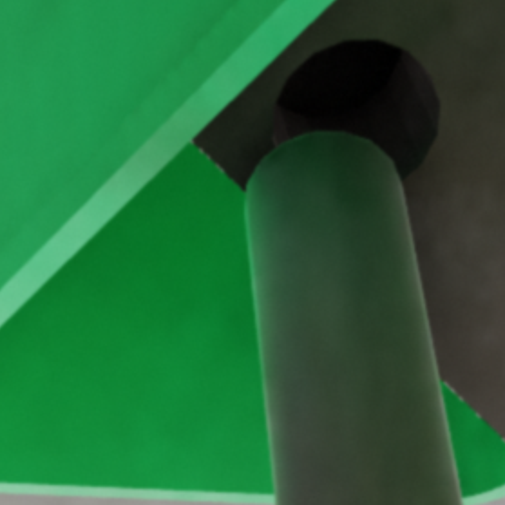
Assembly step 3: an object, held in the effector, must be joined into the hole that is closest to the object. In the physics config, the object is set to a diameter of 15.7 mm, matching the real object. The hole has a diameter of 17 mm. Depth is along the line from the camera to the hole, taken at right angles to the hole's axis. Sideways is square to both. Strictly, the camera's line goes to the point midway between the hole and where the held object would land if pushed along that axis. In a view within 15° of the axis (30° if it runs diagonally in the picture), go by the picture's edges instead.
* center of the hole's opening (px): (355, 120)
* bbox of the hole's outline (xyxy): [272, 39, 439, 198]
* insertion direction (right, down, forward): [0.02, -0.52, 0.85]
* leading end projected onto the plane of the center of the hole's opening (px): (314, 167)

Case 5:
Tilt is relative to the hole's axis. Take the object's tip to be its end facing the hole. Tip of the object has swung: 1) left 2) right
2

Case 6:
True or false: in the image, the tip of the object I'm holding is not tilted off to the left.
True

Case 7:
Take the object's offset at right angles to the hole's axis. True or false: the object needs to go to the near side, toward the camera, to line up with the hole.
True

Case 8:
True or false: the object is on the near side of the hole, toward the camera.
False

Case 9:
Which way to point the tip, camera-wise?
Away from the camera.

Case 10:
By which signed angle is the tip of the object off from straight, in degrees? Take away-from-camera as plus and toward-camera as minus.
-13°
